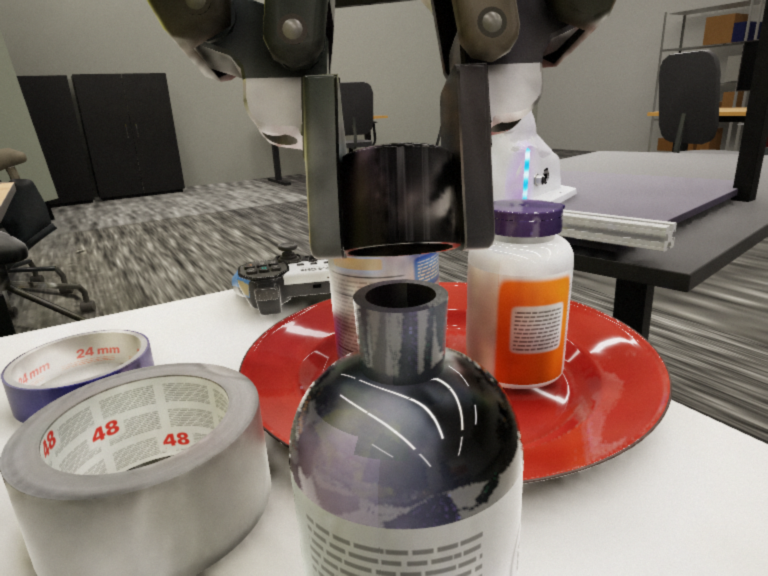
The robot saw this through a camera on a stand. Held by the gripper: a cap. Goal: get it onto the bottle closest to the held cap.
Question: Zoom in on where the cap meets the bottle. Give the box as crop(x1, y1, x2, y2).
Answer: crop(290, 100, 580, 390)
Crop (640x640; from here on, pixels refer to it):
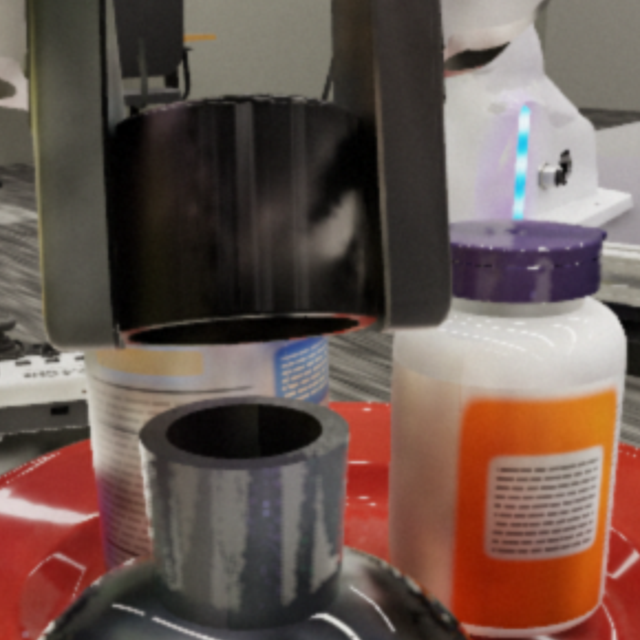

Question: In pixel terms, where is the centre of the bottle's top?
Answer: (243, 429)

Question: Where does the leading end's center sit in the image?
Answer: (243, 332)

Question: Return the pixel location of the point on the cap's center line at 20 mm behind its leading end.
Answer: (231, 134)

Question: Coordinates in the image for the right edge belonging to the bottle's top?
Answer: (349, 425)

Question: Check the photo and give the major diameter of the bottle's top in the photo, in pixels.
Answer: 210 px

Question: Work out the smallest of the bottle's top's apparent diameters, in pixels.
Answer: 73 px

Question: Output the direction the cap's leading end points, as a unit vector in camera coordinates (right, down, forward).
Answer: [0.06, 1.00, -0.03]

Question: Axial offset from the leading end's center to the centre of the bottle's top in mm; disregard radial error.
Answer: 11.6 mm

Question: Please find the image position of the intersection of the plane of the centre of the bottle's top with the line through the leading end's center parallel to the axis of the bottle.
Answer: (247, 440)

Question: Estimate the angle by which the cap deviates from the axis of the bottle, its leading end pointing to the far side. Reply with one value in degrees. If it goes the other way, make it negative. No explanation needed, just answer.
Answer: -21

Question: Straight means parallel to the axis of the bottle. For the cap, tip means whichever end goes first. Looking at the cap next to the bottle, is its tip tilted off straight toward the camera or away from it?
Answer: Its tip is tilted off toward the camera.

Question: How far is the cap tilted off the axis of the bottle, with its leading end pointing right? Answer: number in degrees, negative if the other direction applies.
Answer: 2

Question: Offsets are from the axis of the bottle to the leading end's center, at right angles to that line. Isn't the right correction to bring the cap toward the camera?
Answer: No

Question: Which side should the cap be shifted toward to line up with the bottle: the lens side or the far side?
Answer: the far side
